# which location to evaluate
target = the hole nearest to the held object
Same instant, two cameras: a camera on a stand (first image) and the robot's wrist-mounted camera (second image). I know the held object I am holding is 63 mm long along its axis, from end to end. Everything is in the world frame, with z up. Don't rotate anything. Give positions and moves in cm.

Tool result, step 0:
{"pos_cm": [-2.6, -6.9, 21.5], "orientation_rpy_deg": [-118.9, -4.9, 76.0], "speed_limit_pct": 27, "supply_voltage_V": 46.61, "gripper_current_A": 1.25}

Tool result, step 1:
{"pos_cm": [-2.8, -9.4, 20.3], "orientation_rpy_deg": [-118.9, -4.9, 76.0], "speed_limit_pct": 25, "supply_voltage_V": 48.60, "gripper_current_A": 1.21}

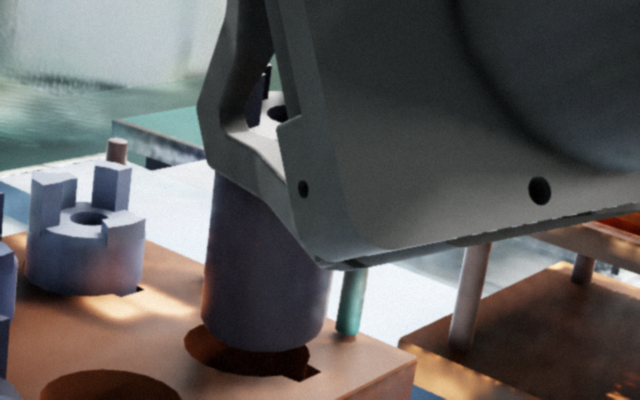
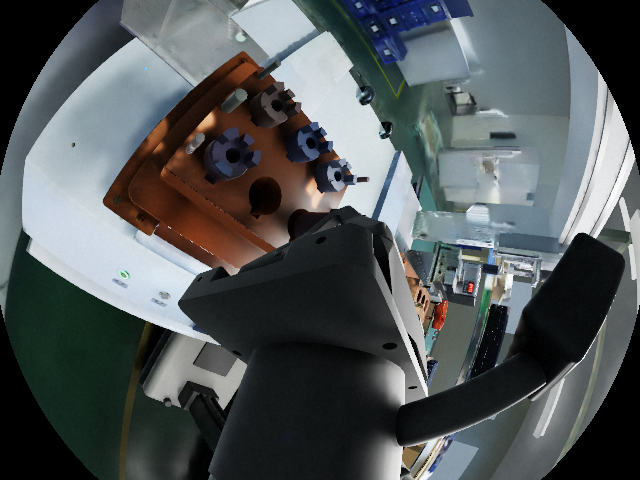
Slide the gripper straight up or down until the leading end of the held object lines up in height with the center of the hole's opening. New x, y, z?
[-2.8, -9.4, 19.6]

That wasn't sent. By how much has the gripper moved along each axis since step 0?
[-0.2, -2.5, -1.2]

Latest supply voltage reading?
48.60 V

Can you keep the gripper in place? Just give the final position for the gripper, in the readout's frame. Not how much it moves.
[-2.8, -9.4, 20.3]
